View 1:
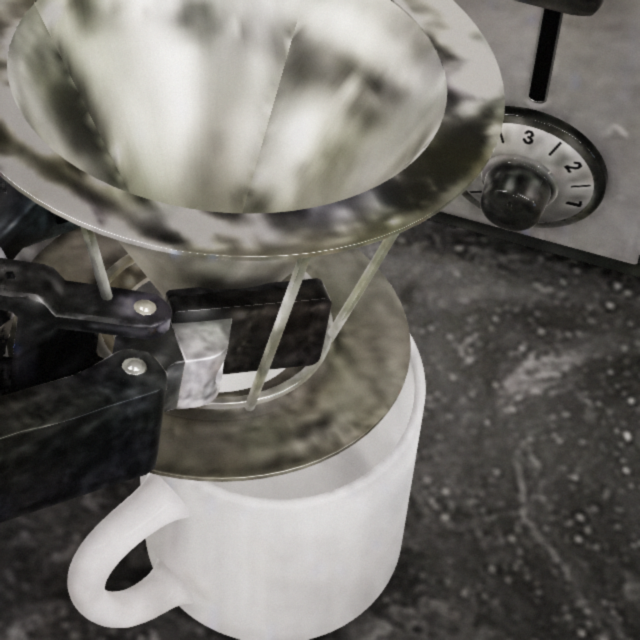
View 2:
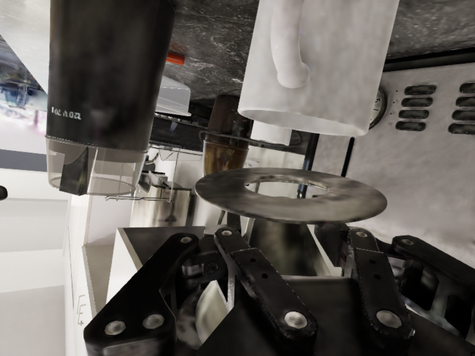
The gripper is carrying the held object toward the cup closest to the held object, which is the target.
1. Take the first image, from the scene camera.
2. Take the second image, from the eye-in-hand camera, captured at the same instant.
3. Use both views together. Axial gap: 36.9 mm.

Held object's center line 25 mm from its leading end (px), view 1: (216, 256)
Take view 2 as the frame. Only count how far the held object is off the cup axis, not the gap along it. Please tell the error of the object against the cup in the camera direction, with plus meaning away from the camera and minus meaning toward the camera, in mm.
-21 mm
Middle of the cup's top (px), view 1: (279, 379)
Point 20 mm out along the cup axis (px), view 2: (292, 155)
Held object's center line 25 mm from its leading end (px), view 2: (282, 226)
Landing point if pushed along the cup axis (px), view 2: (299, 119)
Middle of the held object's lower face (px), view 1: (209, 331)
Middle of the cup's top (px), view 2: (299, 124)
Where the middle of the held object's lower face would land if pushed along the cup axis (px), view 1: (210, 412)
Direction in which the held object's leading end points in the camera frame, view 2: [0.03, -0.97, -0.24]
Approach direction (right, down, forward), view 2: [0.19, -0.97, -0.12]
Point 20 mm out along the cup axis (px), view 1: (280, 336)
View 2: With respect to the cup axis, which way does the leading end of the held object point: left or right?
Left
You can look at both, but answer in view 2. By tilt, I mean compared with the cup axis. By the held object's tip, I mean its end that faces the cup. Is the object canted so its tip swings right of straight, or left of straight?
Left
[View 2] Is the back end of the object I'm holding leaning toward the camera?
No.
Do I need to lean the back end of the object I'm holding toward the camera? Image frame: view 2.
Yes.
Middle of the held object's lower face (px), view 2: (285, 185)
